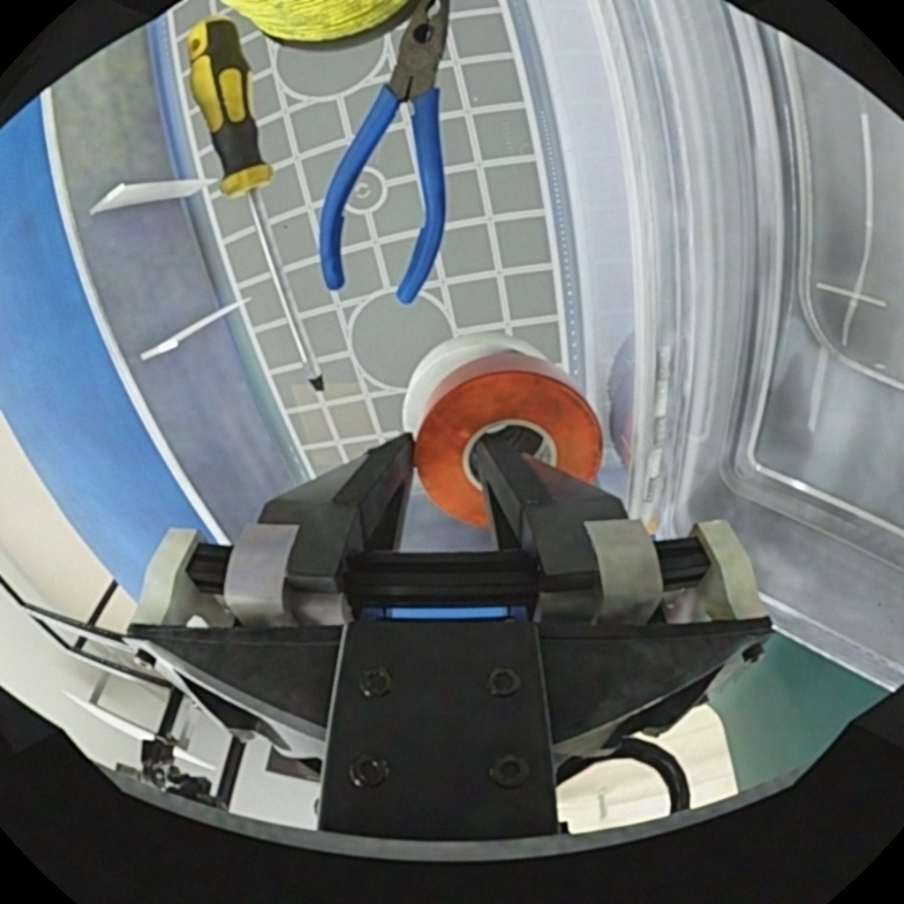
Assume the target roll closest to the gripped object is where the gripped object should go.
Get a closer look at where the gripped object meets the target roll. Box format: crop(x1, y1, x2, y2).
crop(320, 210, 690, 580)
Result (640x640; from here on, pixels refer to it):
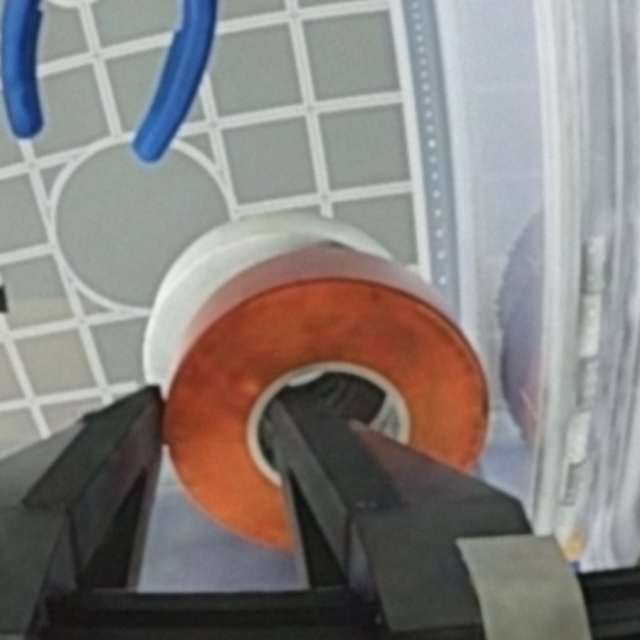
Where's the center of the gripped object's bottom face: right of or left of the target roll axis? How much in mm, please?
right, 9 mm
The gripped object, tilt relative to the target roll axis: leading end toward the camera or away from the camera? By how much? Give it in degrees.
away, 1.2 degrees
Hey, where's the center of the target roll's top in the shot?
(286, 368)
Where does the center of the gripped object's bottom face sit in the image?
(323, 389)
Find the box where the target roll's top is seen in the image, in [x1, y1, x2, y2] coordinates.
[143, 234, 428, 478]
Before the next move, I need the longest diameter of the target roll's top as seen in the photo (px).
286 px
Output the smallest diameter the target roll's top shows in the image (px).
243 px
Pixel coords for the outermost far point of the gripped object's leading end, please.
(329, 505)
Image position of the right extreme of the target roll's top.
(430, 357)
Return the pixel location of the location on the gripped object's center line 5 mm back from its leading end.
(324, 400)
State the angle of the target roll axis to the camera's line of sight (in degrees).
30.9 degrees
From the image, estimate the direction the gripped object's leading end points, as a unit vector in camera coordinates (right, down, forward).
[0.04, -0.56, 0.83]
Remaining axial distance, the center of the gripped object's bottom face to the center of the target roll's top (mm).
11 mm
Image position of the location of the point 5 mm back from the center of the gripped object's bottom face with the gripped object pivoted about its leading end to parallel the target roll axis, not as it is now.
(324, 401)
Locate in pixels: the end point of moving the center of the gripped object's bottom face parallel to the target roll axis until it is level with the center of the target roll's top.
(320, 366)
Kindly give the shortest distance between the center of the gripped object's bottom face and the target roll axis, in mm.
9 mm
